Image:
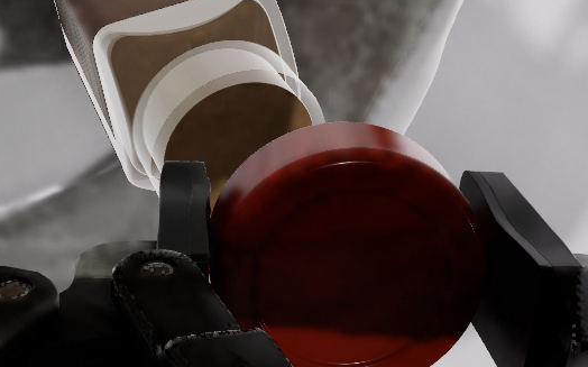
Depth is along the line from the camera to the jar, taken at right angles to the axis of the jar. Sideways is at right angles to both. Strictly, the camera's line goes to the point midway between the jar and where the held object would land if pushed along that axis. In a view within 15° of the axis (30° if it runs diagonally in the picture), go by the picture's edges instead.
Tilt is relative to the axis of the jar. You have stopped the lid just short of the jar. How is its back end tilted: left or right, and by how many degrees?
Left, 6°
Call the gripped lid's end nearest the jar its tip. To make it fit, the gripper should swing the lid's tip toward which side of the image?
Left
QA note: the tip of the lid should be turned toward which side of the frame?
Left
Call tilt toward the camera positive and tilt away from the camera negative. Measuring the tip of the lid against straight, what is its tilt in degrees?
-19°
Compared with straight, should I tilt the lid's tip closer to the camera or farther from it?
Closer to the camera.
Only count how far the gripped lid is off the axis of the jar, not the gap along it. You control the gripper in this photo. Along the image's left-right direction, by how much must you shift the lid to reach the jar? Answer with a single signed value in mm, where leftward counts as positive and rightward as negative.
+4.9 mm
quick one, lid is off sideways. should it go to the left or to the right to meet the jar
to the left
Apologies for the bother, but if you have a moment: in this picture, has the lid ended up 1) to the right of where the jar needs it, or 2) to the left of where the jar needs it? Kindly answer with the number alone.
1
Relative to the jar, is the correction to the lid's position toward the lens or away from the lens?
Away from the lens
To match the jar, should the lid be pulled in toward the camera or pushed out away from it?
Pushed out
